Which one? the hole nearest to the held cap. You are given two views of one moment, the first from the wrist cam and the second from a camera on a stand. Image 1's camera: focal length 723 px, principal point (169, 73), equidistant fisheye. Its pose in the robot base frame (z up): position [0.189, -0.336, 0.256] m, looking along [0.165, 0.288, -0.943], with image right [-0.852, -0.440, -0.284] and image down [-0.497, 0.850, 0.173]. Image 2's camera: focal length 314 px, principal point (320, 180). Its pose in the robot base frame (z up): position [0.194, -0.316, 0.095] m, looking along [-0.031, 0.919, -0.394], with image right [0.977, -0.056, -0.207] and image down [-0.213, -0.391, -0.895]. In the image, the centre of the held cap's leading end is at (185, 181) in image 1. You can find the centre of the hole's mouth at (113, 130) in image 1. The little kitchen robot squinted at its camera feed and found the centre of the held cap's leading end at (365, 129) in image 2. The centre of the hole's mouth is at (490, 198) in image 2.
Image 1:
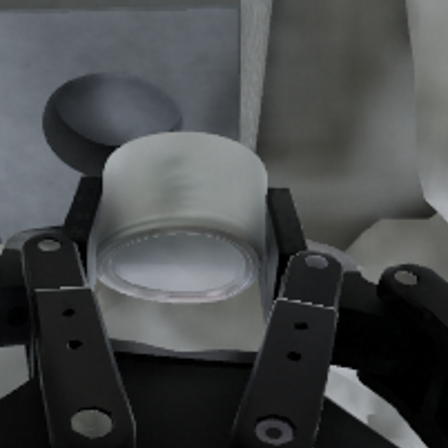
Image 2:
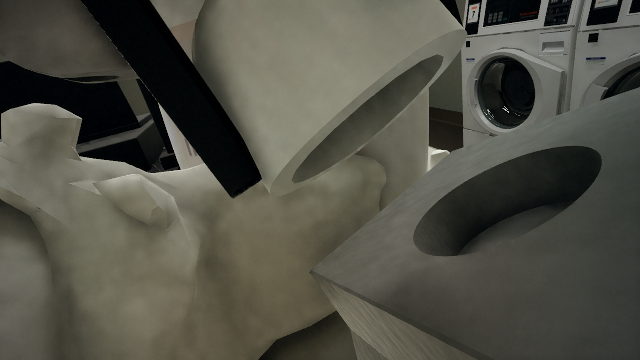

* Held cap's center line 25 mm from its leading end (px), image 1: (181, 263)
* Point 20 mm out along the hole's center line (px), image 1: (106, 175)
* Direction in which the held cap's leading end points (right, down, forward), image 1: [0.05, -0.73, 0.68]
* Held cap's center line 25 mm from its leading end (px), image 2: (287, 33)
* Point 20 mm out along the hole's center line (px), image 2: (445, 133)
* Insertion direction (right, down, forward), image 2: [0.58, 0.82, 0.05]
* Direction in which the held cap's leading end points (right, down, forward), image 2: [0.61, 0.79, -0.11]
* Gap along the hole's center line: 32 mm
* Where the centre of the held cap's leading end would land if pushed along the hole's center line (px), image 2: (459, 265)
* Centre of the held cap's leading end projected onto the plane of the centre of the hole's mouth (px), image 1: (189, 104)

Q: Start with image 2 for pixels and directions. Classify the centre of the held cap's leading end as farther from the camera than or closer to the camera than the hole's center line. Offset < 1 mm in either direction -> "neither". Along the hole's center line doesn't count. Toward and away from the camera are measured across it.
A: Closer

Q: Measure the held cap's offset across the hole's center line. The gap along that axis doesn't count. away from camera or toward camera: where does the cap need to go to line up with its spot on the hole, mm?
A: away from camera, 23 mm

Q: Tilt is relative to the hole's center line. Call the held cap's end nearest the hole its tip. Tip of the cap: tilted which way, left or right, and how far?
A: 5.2° to the right

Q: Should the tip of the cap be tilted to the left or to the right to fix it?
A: The tip should be tilted to the left.

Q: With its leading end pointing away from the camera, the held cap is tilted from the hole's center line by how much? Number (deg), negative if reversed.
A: -7.9

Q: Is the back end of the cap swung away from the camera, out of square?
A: Yes

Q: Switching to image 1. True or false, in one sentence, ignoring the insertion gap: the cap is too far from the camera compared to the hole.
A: False, it is not too far from the camera.

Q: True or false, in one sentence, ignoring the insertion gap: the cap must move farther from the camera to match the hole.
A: True, it must move farther from the camera.
